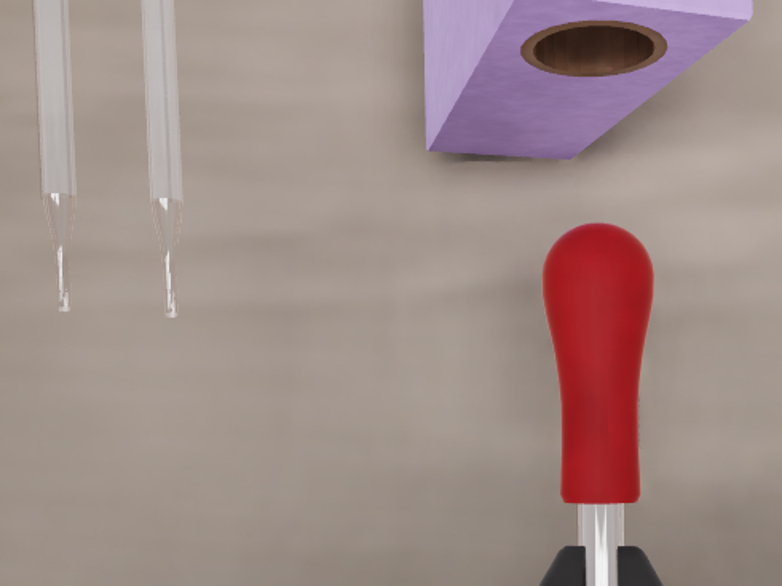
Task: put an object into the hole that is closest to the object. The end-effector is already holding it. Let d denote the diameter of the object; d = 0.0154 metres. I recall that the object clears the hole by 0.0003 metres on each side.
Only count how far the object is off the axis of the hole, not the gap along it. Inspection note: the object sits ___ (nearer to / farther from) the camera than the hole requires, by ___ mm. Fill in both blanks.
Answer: Farther from, 4.7 mm

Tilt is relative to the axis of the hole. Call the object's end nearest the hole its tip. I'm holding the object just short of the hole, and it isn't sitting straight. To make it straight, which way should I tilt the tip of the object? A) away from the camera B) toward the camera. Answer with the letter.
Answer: B
